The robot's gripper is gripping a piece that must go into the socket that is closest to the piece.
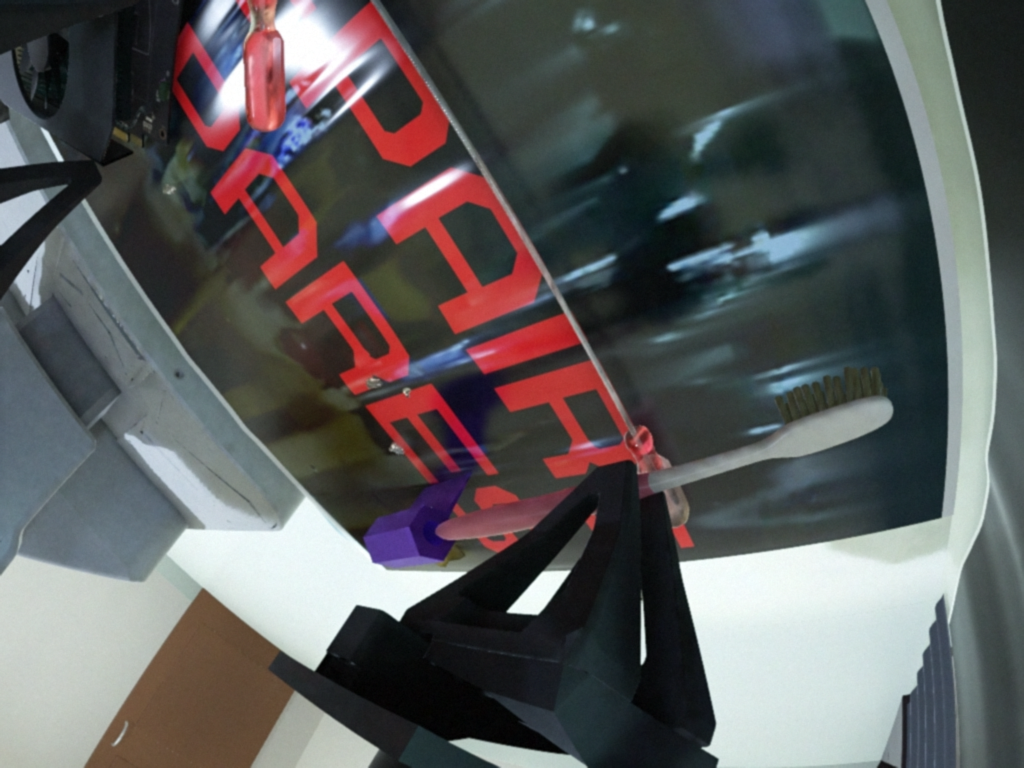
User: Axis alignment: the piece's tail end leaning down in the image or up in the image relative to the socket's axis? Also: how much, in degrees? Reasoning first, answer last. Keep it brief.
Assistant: Leading end at (437, 532)
50 mm back along its center line: (514, 516)
If it were straight, that would be at (517, 514)
The difference has a component of 1.4 px down in the image
At about 2.62 px/mm, that's 1.4 / 2.62 = 0.5 mm
Its tail end leans asin(0.5 / 50) = 1° that way, so its leading end points up in the image
=> down, 1°

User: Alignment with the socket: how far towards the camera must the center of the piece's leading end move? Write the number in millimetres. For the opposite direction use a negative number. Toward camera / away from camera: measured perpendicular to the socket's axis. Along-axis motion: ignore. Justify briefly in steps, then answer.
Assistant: Leading end at (437, 532), socket at (433, 533)
Gap along the axis ≈ 8.5 mm
Pushed straight in, it lands at (426, 535)
Its miss has a component of 7.5 px closer to the camera
Scale that way ≈ 1.7 px/mm
Offset = 7.5 / 1.7 = 4.4 mm
=> -4.4

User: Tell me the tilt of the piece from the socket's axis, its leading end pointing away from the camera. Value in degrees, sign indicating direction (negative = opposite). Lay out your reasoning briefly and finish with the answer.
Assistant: Leading end at (437, 532)
50 mm back along its center line: (514, 516)
If it were straight, that would be at (517, 514)
The difference has a component of 3.5 px closer to the camera
At about 1.79 px/mm, that's 3.5 / 1.79 = 2.0 mm
Its tail end leans asin(2.0 / 50) = 2° that way, so its leading end points farther from the camera
=> +2

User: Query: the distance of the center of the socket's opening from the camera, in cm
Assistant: 24.0 cm

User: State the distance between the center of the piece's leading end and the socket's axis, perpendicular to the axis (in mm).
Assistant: 4.4 mm
